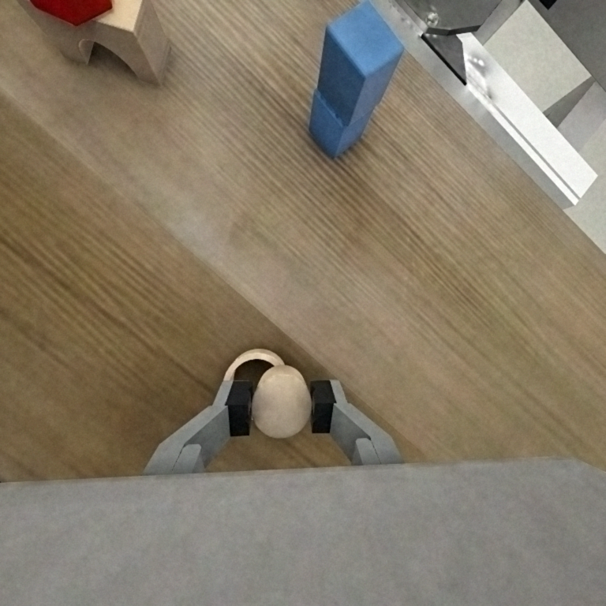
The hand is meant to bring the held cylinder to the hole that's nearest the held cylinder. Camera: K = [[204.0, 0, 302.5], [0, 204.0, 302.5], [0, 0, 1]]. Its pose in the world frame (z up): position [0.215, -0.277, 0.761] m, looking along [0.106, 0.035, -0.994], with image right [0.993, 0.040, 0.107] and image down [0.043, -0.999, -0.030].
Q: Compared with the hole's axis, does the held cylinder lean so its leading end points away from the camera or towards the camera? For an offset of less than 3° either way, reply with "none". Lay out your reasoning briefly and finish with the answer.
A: Leading end at [281, 389]
20 mm back along its center line: [281, 400]
If it were straight, that would be at [282, 404]
The difference has a component of 3.9 px towards the camera
At about 1.97 px/mm, that's 3.9 / 1.97 = 2.0 mm
Its rear end leans asin(2.0 / 20) = 6° that way, so its leading end points away from the camera
=> away

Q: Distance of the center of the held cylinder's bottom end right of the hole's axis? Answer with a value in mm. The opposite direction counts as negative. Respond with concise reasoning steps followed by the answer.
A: Leading end at [281, 389], hole at [255, 386]
Gap along the axis ≈ 2.3 mm
Pushed straight in, it lands at [281, 387]
Its miss has a component of 26.0 px right
Scale that way ≈ 1.62 px/mm
Offset = 26.0 / 1.62 = 16.0 mm
=> 16.0

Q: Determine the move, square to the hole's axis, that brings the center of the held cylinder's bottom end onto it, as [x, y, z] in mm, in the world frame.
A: [-16.1, 0.9, 0.0]

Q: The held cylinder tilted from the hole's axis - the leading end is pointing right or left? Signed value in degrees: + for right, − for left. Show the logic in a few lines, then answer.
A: Leading end at [281, 389]
20 mm back along its center line: [281, 400]
If it were straight, that would be at [282, 404]
The difference has a component of 0.8 px left
At about 1.93 px/mm, that's 0.8 / 1.93 = 0.4 mm
Its rear end leans asin(0.4 / 20) = 1° that way, so its leading end points right
=> 1

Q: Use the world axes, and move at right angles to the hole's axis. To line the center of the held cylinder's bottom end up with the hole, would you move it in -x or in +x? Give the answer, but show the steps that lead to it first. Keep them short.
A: Move right ≈ -16.1 mm, along [0.99, -0.11, 0.00]
Move away from the camera ≈ 0.8 mm, along [-0.11, -0.99, 0.00]
x: -16.1 × 0.99 + 0.8 × -0.11 = -16.0 mm
=> -x

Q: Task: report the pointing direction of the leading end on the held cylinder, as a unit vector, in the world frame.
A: [0.01, -0.10, -0.99]
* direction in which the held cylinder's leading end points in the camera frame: [-0.10, 0.13, 0.99]
